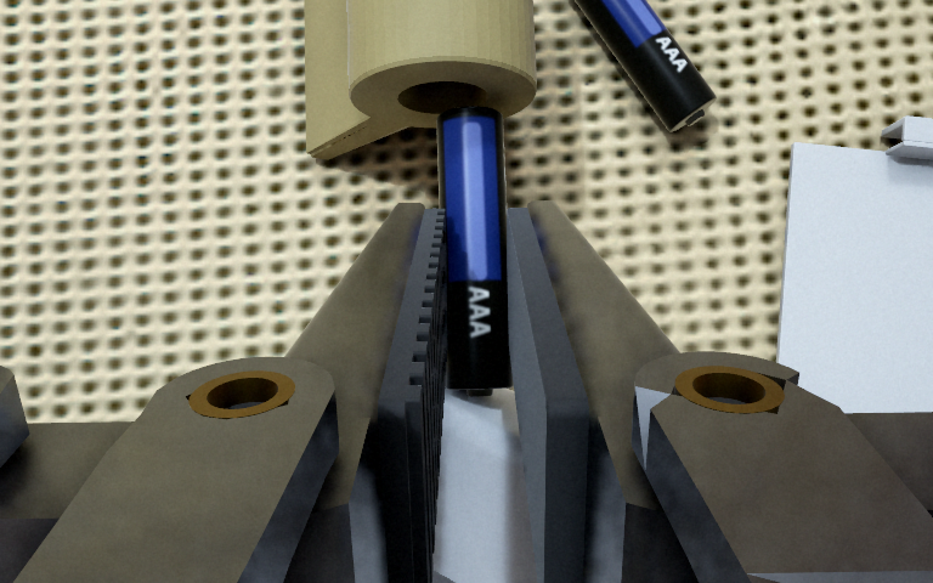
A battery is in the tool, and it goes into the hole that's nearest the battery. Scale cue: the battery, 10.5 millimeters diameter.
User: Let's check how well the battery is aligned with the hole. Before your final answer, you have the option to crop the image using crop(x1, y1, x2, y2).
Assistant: crop(260, 30, 600, 370)
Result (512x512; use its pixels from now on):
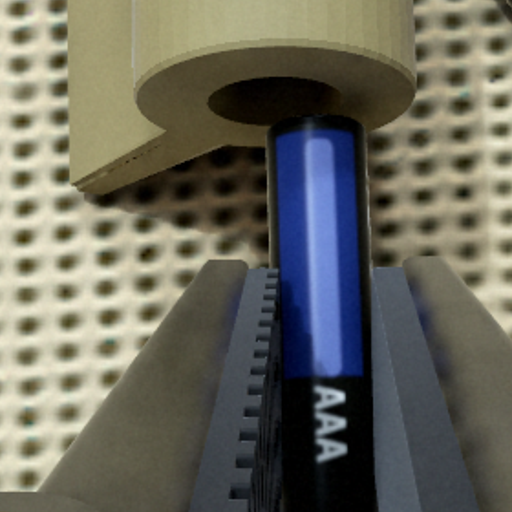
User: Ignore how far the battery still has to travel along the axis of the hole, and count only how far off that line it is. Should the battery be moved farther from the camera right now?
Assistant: No
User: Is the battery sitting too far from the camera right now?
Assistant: Yes
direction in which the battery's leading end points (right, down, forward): [-0.04, -0.99, 0.12]
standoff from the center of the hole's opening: 2 mm
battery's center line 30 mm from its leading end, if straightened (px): (325, 410)
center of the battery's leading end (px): (315, 127)
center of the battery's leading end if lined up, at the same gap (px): (276, 122)
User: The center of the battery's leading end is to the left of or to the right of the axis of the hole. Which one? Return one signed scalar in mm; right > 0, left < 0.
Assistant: +4
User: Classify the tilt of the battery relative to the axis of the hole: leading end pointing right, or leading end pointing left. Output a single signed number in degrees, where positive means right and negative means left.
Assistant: 0
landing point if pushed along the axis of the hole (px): (314, 107)
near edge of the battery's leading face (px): (315, 109)
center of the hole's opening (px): (275, 102)
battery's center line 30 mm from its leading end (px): (326, 410)
